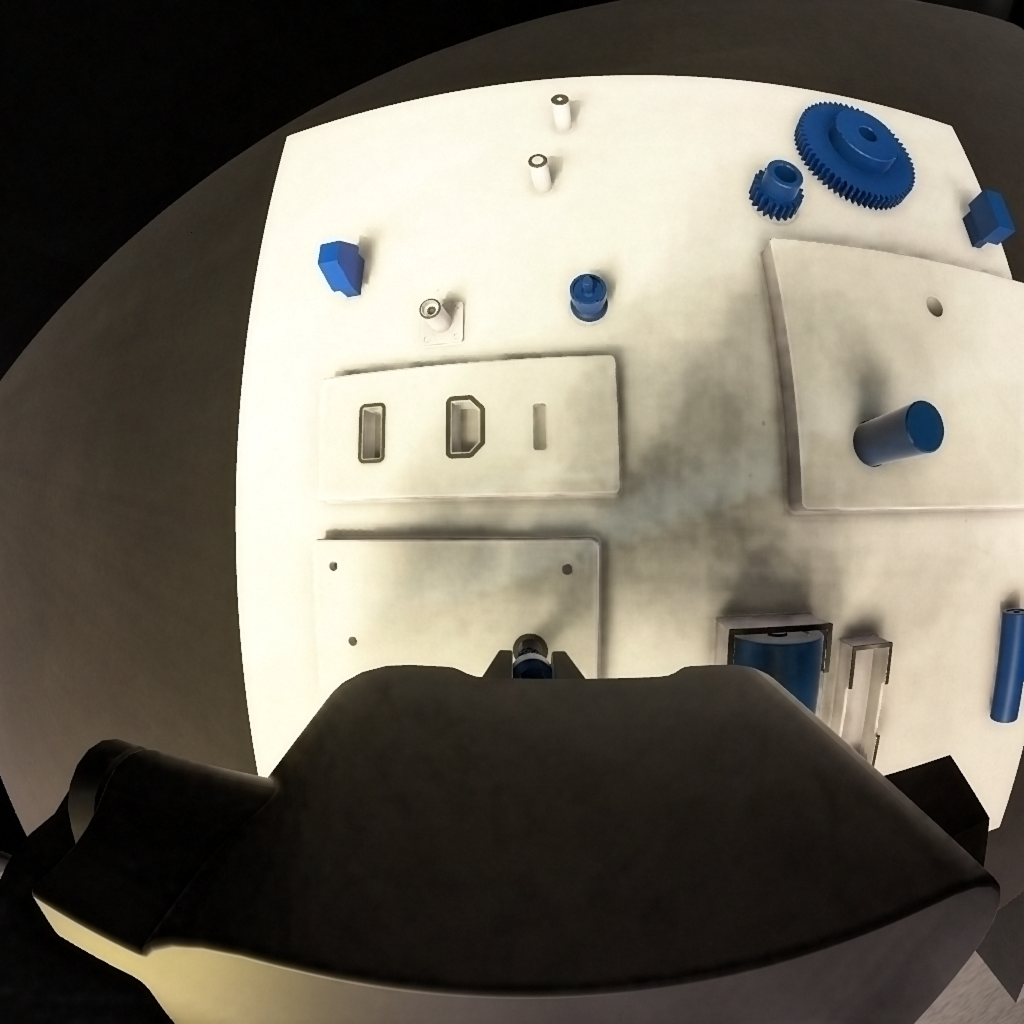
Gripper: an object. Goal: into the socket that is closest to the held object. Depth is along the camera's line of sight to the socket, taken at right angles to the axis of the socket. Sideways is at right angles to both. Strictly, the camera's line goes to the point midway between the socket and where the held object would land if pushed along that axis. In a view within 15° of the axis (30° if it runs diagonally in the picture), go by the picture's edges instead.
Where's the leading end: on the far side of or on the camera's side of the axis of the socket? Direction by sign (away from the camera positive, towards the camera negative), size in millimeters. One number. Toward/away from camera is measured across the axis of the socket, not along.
+1
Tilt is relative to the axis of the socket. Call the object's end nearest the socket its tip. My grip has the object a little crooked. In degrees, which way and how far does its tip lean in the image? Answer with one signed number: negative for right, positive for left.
8°
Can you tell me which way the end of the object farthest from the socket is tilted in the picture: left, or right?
Right
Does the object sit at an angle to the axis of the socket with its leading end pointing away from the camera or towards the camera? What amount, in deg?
away, 7°
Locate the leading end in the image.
(528, 658)
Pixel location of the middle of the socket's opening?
(530, 650)
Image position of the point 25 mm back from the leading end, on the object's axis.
(531, 676)
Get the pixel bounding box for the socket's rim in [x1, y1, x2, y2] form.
[518, 638, 542, 662]
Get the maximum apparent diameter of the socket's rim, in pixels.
25 px
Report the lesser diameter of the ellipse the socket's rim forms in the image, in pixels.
24 px
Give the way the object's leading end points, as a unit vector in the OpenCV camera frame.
[0.00, 0.07, 1.00]
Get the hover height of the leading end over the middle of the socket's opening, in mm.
5 mm
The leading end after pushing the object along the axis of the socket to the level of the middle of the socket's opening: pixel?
(530, 655)
